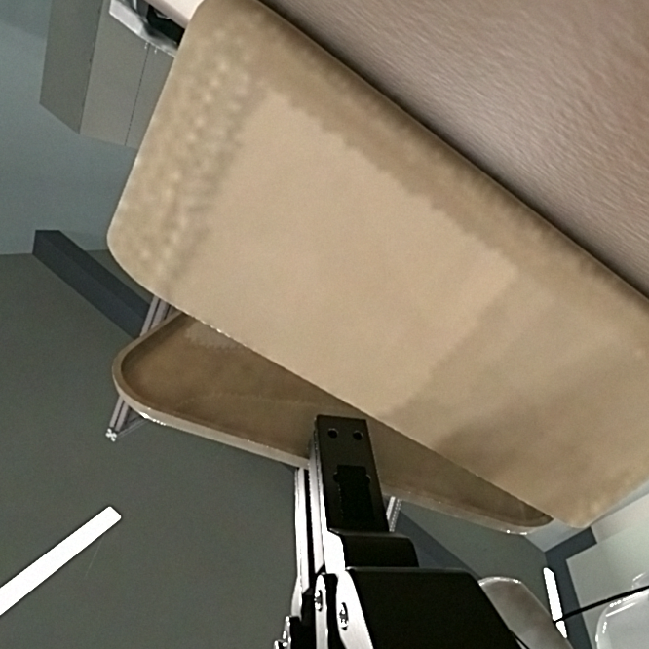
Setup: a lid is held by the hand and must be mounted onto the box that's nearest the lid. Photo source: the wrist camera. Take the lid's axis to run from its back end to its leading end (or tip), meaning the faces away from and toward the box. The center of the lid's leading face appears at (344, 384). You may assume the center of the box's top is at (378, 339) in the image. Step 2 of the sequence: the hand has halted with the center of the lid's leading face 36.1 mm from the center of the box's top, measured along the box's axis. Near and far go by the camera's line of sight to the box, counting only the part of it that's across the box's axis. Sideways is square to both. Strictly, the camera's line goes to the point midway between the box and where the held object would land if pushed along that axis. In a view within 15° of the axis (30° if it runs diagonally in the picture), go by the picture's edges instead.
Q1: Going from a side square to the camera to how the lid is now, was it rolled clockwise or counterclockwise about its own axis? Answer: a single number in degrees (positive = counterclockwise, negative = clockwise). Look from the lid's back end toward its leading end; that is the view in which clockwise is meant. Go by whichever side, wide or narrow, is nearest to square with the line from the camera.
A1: -8
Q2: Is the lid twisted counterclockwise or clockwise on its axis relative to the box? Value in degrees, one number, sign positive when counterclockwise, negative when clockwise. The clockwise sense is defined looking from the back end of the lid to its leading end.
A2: 3
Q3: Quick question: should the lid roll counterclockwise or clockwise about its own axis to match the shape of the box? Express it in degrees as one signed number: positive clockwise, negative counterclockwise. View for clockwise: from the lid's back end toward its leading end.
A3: 3
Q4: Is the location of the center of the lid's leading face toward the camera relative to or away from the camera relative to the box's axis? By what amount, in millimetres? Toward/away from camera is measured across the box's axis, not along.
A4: away, 17.6 mm
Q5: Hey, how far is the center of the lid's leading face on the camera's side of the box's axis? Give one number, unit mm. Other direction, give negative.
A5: -17.6
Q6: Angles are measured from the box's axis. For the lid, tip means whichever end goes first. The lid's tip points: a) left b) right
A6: a
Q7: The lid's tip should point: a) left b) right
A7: b
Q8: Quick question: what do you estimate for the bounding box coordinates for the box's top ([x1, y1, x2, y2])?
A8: [111, 201, 588, 527]
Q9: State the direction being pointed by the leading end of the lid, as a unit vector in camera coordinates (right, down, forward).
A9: [0.28, -0.82, -0.50]
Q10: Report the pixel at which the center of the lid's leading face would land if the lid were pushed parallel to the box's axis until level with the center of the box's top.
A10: (387, 331)
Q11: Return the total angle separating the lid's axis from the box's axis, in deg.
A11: 15 degrees
